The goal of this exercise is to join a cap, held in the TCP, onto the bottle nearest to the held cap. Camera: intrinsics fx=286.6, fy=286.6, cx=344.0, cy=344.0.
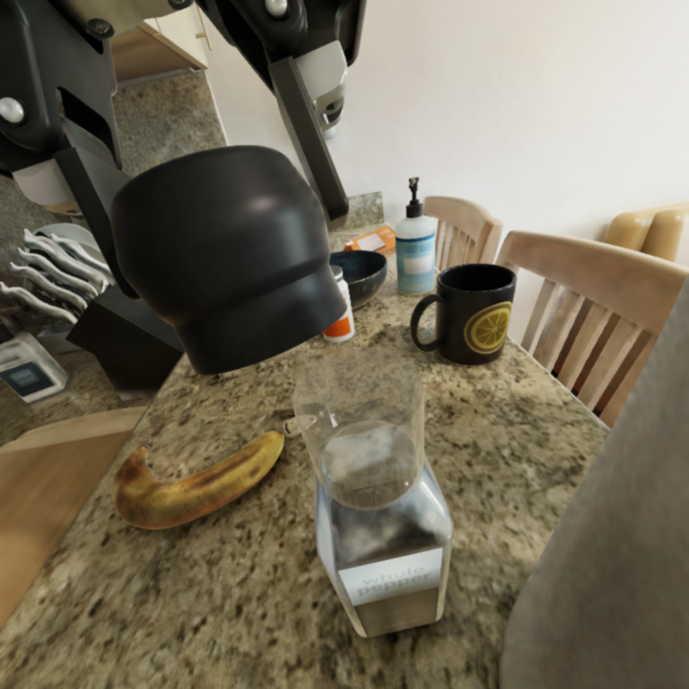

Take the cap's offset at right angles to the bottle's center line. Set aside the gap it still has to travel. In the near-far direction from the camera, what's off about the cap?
It's too far from the camera.
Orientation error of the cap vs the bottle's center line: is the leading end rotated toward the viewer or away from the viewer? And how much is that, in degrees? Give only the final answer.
15° toward
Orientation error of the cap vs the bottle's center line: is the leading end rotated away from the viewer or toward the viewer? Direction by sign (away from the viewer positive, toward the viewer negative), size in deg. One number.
-15
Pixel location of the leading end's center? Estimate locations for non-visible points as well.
[273, 333]
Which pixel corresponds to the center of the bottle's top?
[356, 383]
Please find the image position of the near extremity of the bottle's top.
[376, 433]
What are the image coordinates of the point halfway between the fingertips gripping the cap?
[251, 269]
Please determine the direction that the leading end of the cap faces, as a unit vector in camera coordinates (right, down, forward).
[0.33, 0.88, 0.33]
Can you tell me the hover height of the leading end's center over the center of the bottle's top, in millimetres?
22.4
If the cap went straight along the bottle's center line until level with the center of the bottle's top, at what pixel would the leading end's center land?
[292, 387]
